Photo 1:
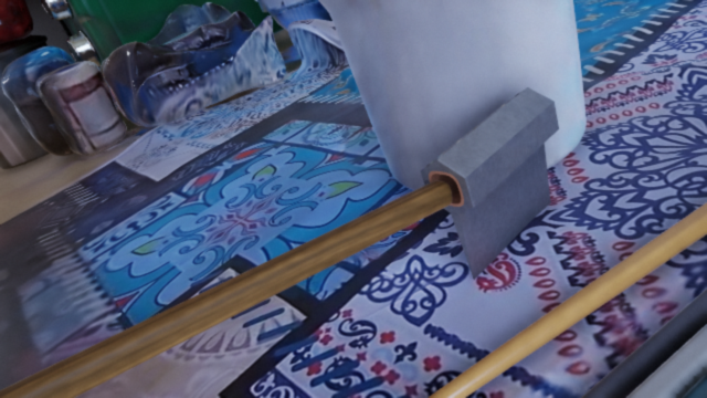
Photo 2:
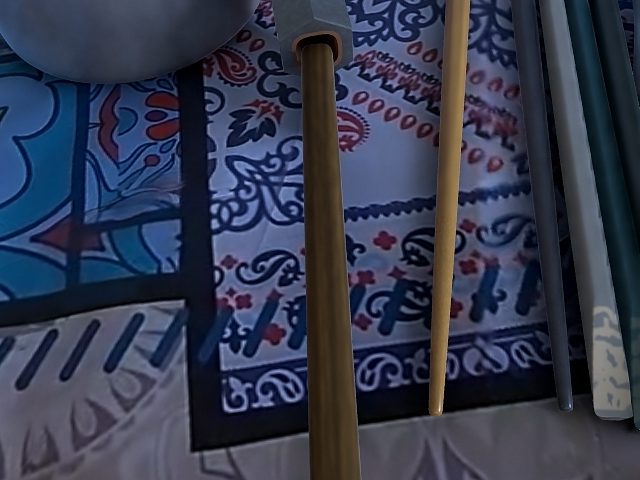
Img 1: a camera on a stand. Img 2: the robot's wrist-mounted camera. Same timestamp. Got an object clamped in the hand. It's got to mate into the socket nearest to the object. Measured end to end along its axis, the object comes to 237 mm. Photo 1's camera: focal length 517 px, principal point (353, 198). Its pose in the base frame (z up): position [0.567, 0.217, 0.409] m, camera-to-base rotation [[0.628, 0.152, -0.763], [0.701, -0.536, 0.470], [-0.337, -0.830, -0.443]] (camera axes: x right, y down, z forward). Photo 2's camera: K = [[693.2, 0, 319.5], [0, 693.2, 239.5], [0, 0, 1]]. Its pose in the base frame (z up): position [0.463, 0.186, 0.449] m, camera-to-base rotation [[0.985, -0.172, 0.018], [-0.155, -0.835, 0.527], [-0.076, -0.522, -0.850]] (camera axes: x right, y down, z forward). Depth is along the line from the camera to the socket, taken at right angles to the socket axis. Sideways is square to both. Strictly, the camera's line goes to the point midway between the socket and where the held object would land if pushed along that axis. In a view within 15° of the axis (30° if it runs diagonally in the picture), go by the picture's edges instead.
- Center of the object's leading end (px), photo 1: (444, 191)
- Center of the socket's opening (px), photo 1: (445, 188)
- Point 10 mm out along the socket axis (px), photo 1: (423, 208)
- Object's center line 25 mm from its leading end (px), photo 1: (373, 226)
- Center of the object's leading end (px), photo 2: (317, 55)
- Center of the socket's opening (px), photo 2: (317, 51)
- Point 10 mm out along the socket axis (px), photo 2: (324, 83)
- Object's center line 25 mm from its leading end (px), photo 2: (320, 126)
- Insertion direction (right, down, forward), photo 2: [-0.16, -0.84, 0.53]
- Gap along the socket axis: 0.6 mm
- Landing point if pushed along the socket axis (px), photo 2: (316, 53)
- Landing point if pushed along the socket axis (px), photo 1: (445, 190)
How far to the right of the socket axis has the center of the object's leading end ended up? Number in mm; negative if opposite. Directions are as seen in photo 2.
-0.2
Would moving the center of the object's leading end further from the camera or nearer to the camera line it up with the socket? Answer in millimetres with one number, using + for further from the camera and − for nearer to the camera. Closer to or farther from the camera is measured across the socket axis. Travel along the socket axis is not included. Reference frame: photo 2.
-0.5
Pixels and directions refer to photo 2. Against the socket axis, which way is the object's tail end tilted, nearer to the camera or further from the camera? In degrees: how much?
10° nearer
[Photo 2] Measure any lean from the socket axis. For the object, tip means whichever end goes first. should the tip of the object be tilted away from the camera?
no
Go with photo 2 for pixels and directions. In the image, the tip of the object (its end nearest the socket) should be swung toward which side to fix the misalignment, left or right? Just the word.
left
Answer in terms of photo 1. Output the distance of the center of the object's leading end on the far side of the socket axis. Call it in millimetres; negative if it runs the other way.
+0.5
